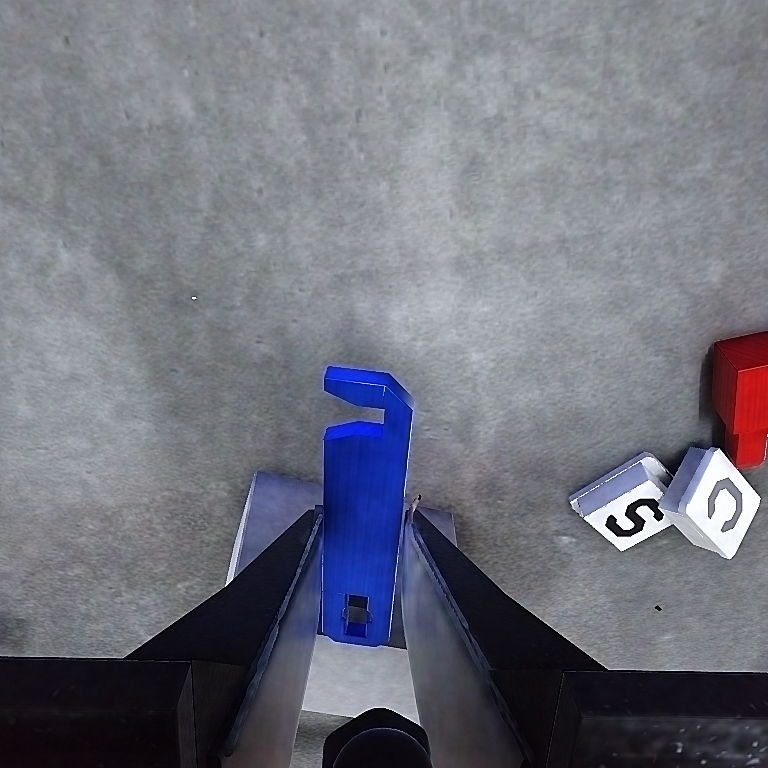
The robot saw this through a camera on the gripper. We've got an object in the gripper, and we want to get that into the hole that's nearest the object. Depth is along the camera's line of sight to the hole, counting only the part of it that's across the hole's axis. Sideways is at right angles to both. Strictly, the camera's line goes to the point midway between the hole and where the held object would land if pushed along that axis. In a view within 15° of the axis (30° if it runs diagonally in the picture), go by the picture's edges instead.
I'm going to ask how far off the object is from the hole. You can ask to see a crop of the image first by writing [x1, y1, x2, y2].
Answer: [230, 368, 630, 768]
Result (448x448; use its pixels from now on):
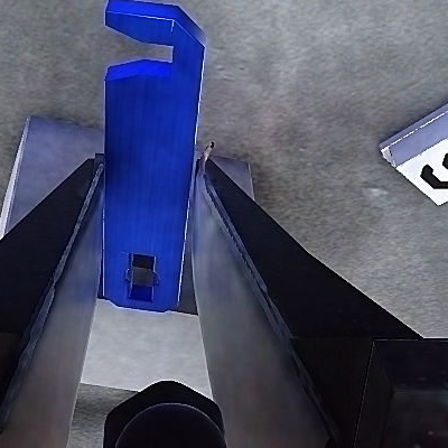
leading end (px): x=141, y=302
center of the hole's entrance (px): x=136, y=256
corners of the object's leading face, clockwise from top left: x=113, y=290, x=172, y=298, x=169, y=314, x=109, y=306
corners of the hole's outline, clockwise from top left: x=100, y=239, x=171, y=252, x=171, y=273, x=99, y=260
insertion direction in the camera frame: [-0.31, 0.77, 0.56]
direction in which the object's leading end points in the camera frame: [-0.06, 0.82, 0.58]
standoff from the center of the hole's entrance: 6 mm
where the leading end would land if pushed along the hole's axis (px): x=133, y=318
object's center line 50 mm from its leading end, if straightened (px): x=221, y=146
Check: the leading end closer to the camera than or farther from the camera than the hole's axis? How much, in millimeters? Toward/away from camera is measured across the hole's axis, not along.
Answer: closer, 15 mm
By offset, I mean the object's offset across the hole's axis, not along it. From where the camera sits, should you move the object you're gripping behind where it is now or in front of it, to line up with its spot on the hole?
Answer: Behind
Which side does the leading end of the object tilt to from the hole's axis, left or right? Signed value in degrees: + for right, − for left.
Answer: 14
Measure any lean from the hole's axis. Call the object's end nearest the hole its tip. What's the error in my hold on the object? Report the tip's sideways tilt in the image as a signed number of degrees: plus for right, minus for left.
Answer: 14°
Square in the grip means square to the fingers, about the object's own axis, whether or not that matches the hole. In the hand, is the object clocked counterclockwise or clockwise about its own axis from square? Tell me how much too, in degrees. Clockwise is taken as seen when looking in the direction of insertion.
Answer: clockwise, 8°
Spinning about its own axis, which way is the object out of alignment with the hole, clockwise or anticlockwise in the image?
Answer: It's out clockwise.
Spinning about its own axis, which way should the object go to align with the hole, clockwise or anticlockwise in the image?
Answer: It should go anticlockwise.
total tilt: 15°
